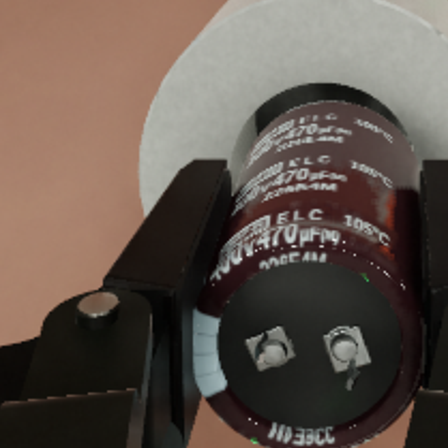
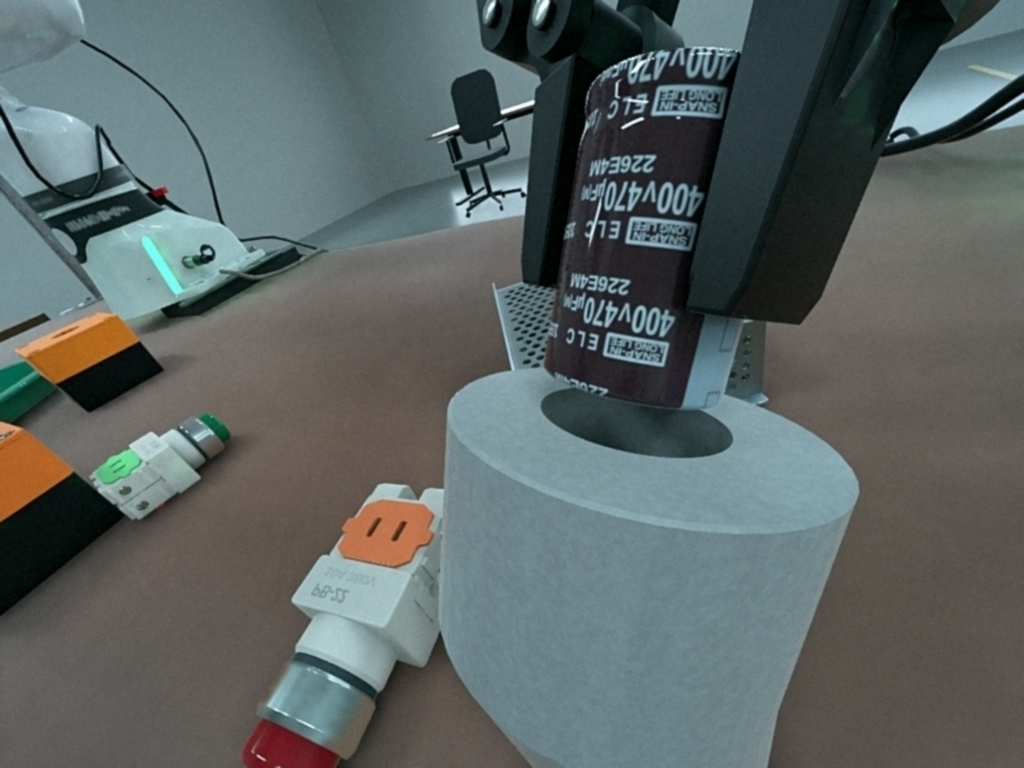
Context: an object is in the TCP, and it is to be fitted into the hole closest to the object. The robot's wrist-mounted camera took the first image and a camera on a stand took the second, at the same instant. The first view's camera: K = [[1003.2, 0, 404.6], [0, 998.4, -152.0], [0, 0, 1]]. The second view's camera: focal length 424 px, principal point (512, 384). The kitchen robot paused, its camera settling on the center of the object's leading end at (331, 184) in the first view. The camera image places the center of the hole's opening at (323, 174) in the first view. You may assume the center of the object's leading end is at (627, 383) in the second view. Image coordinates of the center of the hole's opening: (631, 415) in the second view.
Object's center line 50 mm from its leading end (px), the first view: (306, 367)
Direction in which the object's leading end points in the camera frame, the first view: [-0.01, -0.13, 0.99]
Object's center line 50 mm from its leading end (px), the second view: (694, 73)
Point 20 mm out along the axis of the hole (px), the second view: (651, 306)
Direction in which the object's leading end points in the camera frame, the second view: [-0.14, 0.96, 0.24]
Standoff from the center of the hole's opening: 5.6 mm
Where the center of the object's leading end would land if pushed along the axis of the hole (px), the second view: (622, 411)
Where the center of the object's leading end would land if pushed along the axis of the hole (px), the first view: (334, 172)

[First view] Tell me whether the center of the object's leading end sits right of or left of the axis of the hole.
Right

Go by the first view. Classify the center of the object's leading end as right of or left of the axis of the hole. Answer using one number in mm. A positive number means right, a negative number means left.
1.9

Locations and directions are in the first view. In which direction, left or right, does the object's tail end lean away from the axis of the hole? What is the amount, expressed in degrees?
Right, 1 degree

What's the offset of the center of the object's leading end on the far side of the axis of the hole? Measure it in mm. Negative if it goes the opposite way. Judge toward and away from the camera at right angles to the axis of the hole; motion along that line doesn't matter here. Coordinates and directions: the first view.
-0.7

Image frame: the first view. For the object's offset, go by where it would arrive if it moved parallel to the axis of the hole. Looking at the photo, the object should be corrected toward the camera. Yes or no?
No

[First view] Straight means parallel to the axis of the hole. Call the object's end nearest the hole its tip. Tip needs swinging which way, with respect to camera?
Away from the camera.

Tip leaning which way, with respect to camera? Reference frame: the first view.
Toward the camera.
